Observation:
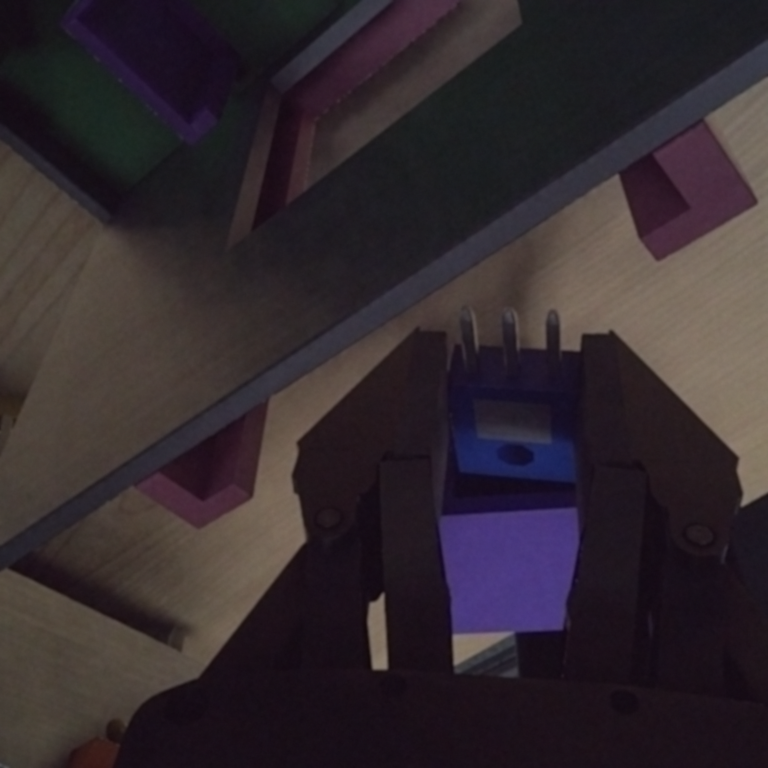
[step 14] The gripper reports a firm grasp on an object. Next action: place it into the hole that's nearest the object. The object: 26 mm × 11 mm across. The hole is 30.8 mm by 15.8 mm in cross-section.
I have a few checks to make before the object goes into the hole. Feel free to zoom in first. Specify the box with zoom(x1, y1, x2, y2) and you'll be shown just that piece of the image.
zoom(250, 140, 680, 570)
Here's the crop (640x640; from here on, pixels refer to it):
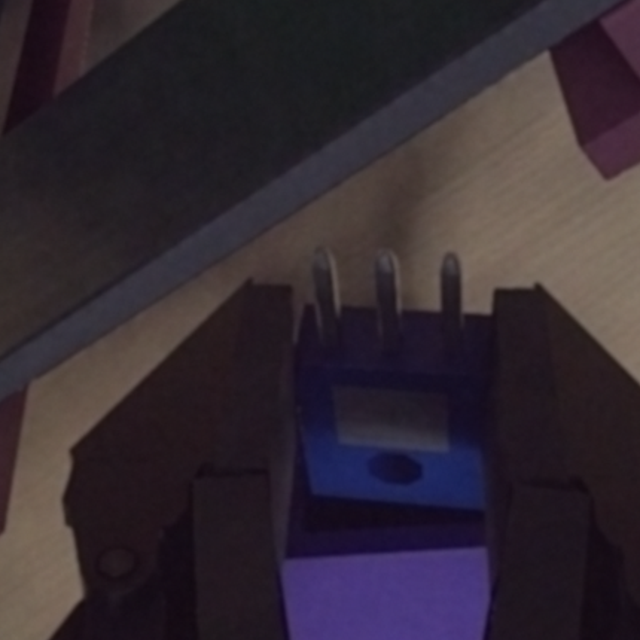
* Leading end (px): x=401, y=472
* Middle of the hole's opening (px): x=401, y=486
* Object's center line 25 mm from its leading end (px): x=394, y=370
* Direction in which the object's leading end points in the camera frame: [0.15, 0.62, 0.77]

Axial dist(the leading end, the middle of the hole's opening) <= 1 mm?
Yes
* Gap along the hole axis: 1.0 mm
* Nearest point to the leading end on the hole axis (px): x=400, y=482
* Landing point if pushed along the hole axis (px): x=401, y=477

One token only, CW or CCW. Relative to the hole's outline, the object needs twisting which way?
CCW

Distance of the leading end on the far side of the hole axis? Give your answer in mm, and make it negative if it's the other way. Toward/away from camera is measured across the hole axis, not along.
1.9

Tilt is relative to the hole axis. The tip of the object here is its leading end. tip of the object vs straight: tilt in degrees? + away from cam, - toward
+8°

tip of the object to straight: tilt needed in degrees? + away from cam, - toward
-8°

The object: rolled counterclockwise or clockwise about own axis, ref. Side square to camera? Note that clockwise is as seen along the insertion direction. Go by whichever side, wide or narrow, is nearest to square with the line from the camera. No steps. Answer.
Clockwise

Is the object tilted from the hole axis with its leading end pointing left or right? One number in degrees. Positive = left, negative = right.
-1

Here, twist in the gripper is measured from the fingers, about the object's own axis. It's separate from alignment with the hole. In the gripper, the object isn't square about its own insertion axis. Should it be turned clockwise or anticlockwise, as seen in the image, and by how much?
anticlockwise, 6°

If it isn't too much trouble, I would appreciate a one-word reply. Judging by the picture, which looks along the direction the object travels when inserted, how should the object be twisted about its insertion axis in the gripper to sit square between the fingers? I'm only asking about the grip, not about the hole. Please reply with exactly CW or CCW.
CCW
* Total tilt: 8°
